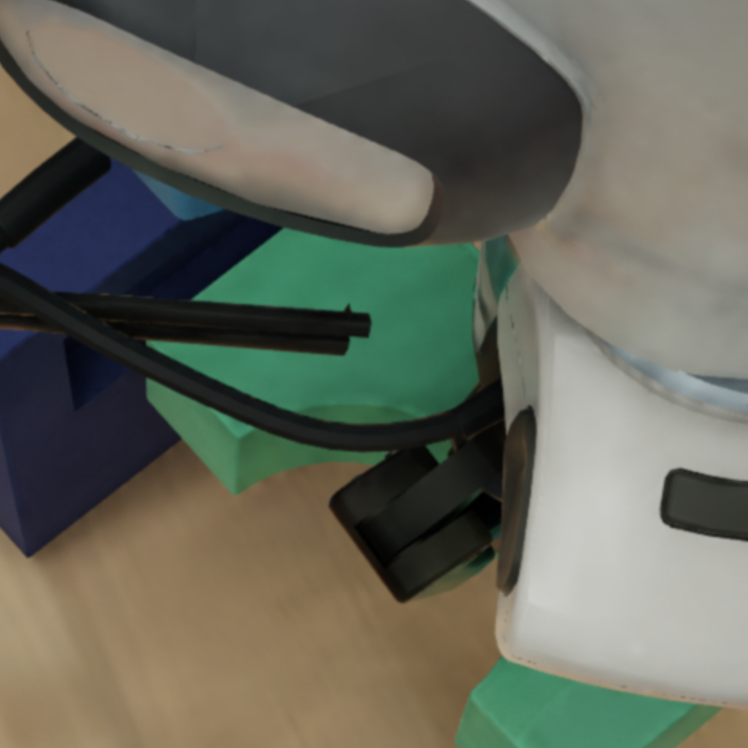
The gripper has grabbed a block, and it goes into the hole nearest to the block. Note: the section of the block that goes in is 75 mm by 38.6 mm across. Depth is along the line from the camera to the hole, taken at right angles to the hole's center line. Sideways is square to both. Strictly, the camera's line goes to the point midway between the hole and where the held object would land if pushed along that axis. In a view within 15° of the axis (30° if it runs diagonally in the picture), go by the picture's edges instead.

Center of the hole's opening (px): (188, 285)
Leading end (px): (260, 275)
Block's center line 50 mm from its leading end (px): (394, 419)
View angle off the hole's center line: 68.2°
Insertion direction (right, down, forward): [-0.63, -0.71, 0.31]
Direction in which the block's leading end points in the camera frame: [-0.63, -0.73, 0.27]
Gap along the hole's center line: 15.1 mm
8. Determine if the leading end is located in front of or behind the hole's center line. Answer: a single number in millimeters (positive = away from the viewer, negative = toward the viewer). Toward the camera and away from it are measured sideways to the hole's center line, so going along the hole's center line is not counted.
-9.0
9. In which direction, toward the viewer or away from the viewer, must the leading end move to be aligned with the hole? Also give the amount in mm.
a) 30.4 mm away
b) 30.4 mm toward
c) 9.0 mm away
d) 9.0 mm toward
c
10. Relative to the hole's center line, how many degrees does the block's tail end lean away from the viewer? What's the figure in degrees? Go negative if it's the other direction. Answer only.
+2.3
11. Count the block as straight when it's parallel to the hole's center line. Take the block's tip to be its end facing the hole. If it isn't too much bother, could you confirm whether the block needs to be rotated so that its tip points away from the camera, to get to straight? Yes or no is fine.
Yes
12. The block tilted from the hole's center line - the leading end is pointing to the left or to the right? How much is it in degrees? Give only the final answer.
Right, 1.2°
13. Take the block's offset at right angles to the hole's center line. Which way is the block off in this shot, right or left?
It's off to the right.
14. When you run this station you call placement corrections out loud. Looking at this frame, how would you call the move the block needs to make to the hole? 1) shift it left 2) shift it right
1
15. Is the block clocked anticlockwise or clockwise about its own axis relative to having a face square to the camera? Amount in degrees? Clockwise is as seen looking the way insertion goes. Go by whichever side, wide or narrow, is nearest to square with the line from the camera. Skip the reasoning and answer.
Clockwise, 18.4°
